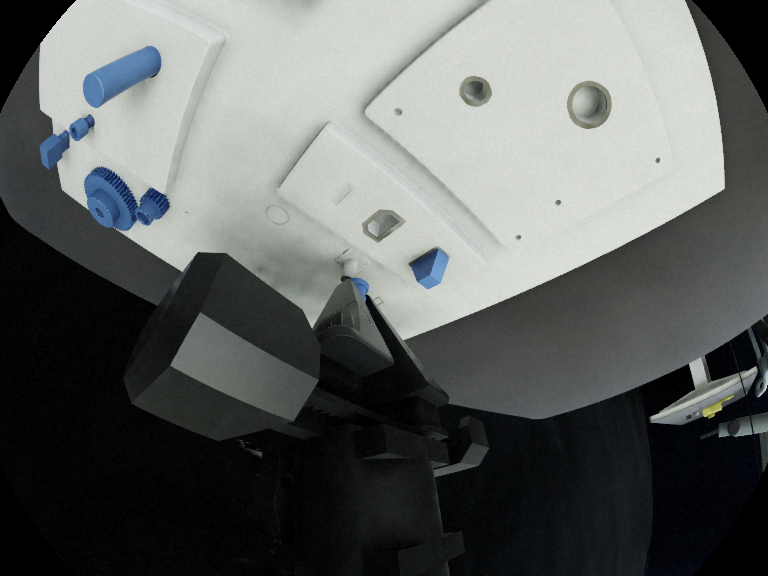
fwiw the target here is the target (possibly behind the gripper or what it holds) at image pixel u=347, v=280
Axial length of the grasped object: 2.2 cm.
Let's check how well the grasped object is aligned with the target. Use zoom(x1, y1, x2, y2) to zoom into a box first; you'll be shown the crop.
zoom(300, 230, 400, 330)
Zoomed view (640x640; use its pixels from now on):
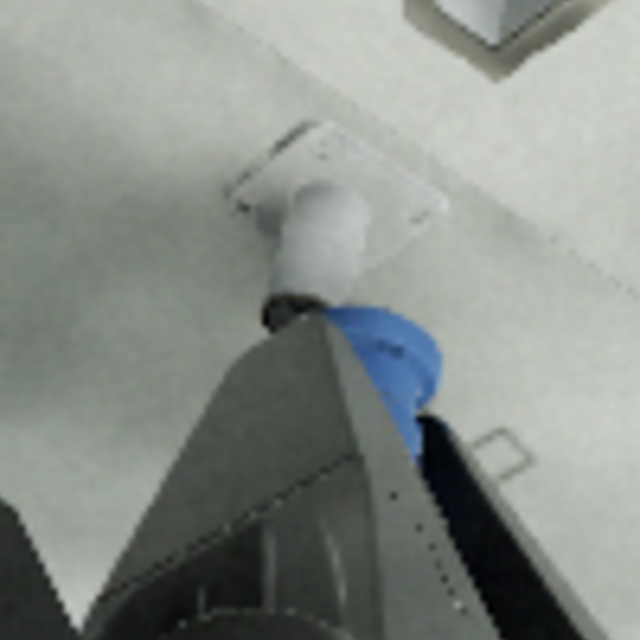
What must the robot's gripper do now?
Shift the grasped object 7.1 mm left and 3.0 mm away from the camera. Then guide it straight on.
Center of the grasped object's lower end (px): [370, 348]
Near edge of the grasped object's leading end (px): [381, 305]
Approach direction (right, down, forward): [0.13, -0.80, 0.59]
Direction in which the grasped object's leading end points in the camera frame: [0.14, -0.81, 0.57]
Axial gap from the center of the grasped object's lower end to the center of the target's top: 3.1 mm
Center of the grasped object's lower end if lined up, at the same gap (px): [294, 348]
